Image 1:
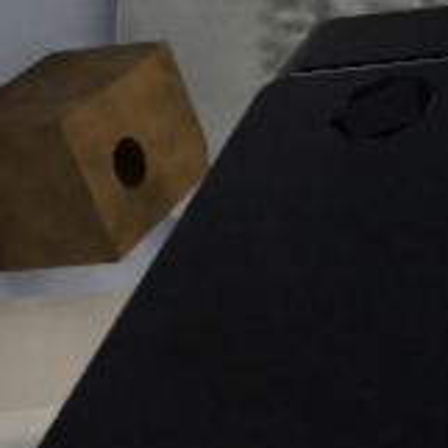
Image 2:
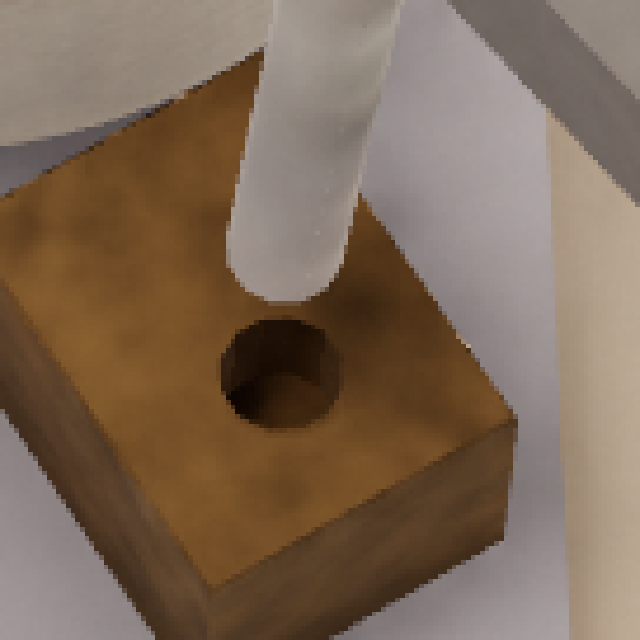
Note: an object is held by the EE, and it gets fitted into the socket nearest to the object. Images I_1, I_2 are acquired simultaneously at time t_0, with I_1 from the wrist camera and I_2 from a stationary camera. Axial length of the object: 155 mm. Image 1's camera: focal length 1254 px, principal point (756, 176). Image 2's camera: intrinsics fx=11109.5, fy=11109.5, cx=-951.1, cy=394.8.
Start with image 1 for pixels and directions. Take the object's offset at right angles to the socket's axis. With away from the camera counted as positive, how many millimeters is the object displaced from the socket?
3 mm

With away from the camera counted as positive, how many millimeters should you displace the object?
-3 mm

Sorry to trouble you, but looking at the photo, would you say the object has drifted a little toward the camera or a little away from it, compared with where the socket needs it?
away
